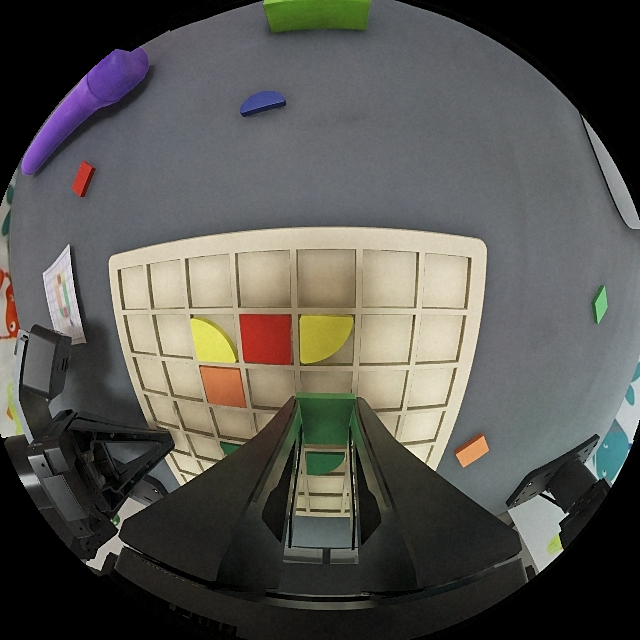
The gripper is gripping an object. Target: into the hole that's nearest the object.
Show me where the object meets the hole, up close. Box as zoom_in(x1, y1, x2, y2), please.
zoom_in(260, 320, 390, 450)
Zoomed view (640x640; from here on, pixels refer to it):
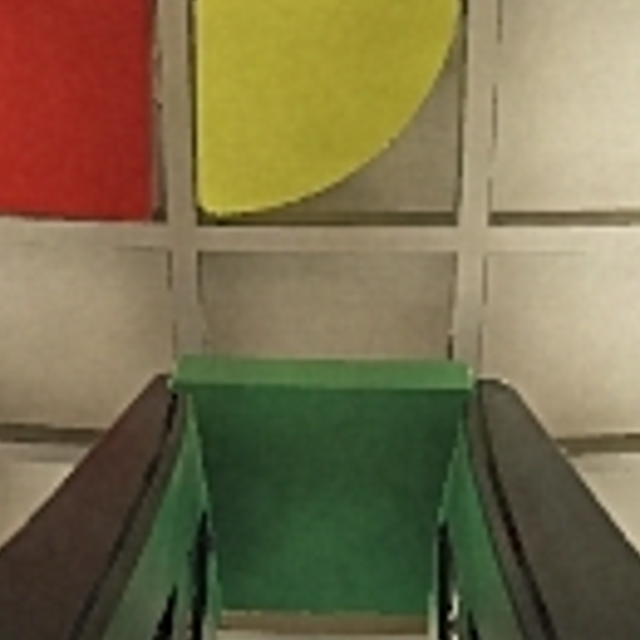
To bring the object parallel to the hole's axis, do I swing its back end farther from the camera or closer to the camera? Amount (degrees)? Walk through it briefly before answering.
Leading end at [319, 477]
10 mm back along its center line: [317, 545]
If it were straight, that would be at [316, 551]
The difference has a component of 5.8 px closer to the camera
At about 8.68 px/mm, that's 5.8 / 8.68 = 0.7 mm
Its back end leans asin(0.7 / 10) = 4° that way, so its leading end points farther from the camera
Answer: 4° farther
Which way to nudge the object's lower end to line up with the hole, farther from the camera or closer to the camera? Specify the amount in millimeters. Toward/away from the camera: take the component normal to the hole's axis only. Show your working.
Leading end at [319, 477], hole at [327, 361]
Gap along the axis ≈ 23.0 mm
Pushed straight in, it lands at [326, 342]
Its miss has a component of 18.6 px closer to the camera
Scale that way ≈ 7.76 px/mm
Offset = 18.6 / 7.76 = 2.4 mm
Answer: 2.4 mm farther
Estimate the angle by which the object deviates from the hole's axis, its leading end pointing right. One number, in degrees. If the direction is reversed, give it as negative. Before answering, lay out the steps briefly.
Leading end at [319, 477]
10 mm back along its center line: [317, 545]
If it were straight, that would be at [316, 551]
The difference has a component of 1.1 px right
At about 12.24 px/mm, that's 1.1 / 12.24 = 0.1 mm
Its back end leans asin(0.1 / 10) = 1° that way, so its leading end points left
Answer: -1
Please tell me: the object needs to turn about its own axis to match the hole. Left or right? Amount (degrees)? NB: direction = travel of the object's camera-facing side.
1° left
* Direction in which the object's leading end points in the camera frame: [0.04, -0.20, 0.98]
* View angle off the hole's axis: 33°
